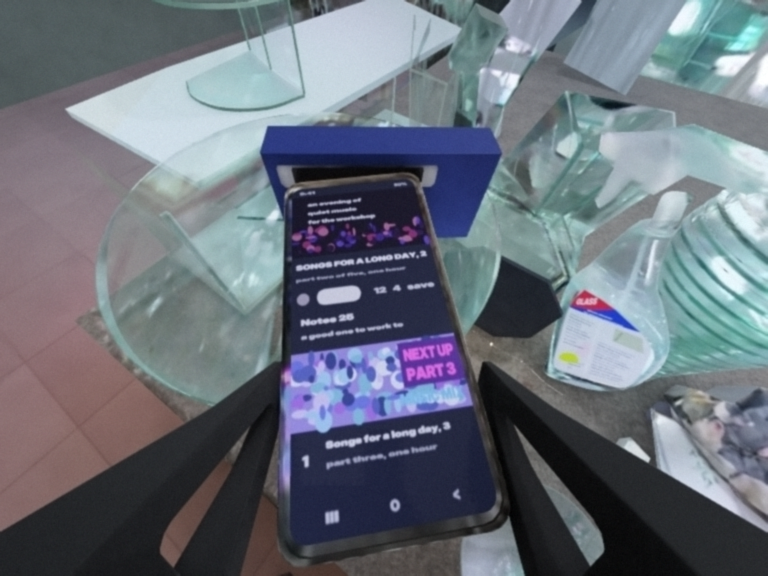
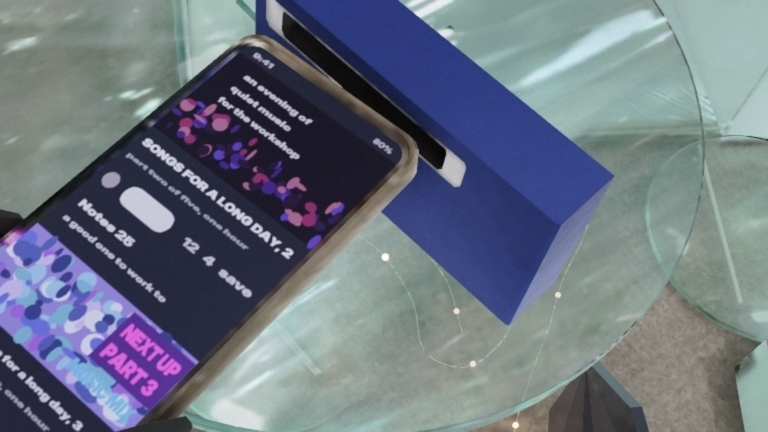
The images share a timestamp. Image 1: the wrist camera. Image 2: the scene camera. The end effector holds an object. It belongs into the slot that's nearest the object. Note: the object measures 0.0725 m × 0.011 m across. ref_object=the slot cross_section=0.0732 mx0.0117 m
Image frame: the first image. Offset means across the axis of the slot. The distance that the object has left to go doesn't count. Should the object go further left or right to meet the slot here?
right
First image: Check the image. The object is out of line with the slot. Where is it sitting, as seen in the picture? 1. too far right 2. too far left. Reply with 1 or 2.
2
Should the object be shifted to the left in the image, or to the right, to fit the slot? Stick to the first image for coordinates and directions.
It should be shifted to the right.
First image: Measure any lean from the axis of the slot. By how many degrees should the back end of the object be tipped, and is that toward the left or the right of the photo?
5°, toward the left.
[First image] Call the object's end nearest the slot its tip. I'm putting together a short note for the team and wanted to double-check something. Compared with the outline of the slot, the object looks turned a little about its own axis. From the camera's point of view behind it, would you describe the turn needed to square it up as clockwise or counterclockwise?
Clockwise
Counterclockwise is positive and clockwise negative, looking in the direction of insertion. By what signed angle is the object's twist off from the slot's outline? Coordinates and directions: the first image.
+2°
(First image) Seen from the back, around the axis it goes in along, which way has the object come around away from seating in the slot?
Counterclockwise
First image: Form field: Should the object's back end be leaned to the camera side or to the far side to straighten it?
The back end should be leaned 4° to the camera side.
